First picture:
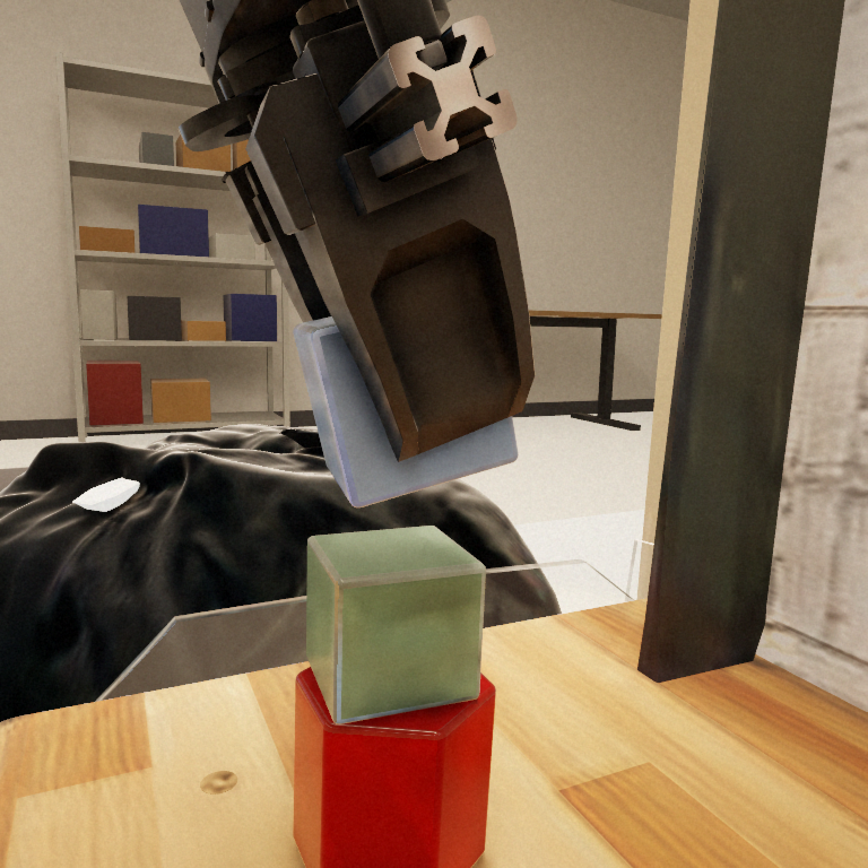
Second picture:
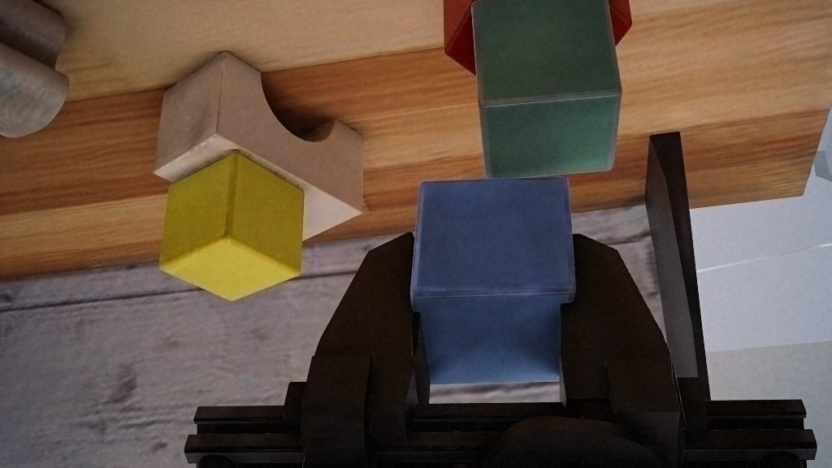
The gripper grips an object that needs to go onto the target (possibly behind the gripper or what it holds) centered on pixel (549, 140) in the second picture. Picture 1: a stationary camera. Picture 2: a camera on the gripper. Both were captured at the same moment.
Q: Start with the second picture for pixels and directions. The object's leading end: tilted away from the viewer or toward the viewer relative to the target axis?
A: away
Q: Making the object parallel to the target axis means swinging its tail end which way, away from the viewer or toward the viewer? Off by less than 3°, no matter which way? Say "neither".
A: away
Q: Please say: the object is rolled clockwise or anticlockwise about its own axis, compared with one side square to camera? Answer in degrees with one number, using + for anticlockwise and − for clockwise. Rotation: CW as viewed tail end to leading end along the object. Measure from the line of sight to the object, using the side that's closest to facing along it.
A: -4
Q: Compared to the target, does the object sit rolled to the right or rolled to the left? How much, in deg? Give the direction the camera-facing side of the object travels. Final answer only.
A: right, 3°
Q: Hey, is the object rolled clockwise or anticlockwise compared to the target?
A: clockwise
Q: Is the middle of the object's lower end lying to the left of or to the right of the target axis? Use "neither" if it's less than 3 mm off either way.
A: left
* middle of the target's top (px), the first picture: (392, 548)
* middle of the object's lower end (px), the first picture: (416, 467)
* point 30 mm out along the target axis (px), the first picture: (393, 402)
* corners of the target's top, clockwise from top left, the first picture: (307, 534), (436, 523), (487, 565), (334, 581)
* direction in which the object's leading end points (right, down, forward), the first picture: [0.21, 0.95, 0.23]
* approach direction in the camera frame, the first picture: [-0.02, 0.99, 0.16]
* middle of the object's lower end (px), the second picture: (492, 226)
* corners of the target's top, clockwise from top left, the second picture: (478, 104), (624, 93), (612, 173), (483, 182)
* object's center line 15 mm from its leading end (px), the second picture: (496, 283)
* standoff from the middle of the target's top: 19.7 mm
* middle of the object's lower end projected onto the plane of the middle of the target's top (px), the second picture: (486, 147)
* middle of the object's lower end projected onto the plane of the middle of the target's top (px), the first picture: (415, 571)
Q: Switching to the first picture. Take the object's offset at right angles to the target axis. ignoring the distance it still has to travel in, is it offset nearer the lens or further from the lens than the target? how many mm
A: nearer the lens, 12.7 mm
